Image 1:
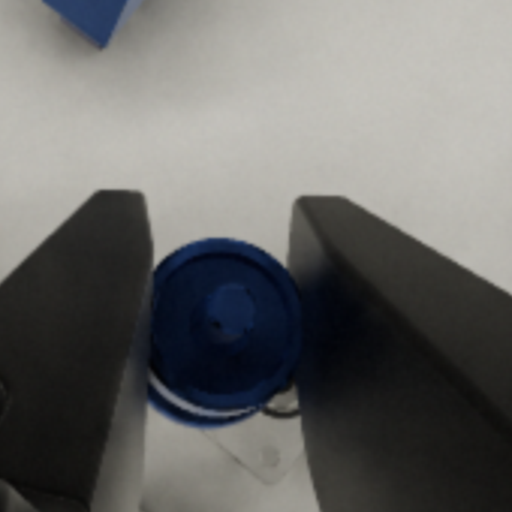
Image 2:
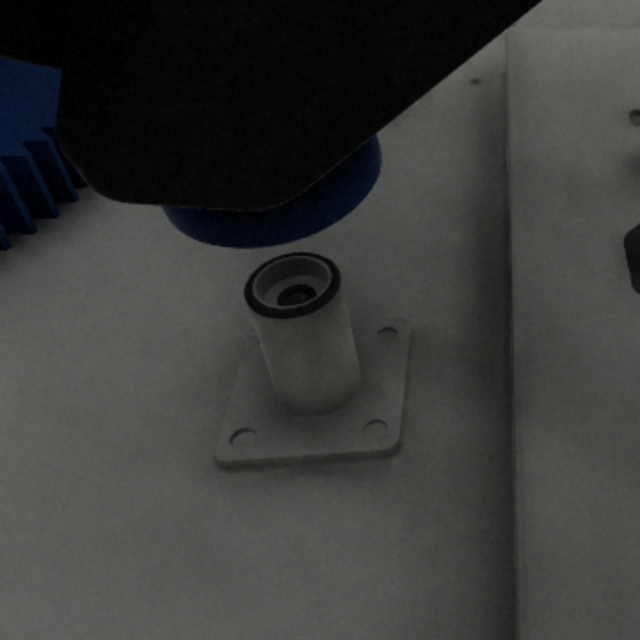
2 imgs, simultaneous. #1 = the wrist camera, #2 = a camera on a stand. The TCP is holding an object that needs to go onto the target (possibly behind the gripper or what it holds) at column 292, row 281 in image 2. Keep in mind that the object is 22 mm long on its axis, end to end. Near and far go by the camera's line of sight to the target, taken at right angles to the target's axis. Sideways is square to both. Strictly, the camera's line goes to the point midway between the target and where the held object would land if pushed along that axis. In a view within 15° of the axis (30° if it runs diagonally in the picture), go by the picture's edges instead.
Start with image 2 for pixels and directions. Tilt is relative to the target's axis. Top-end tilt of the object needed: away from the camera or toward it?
The top end needs tilting 2.6° away from the camera.

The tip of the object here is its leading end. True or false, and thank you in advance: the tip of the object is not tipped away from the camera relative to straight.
False

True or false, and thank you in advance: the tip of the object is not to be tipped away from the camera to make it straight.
True

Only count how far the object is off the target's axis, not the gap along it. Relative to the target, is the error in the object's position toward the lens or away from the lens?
Toward the lens

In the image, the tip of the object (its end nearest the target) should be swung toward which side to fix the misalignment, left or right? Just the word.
left

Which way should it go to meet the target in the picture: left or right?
Left

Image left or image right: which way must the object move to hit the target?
Image left

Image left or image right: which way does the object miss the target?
Image right
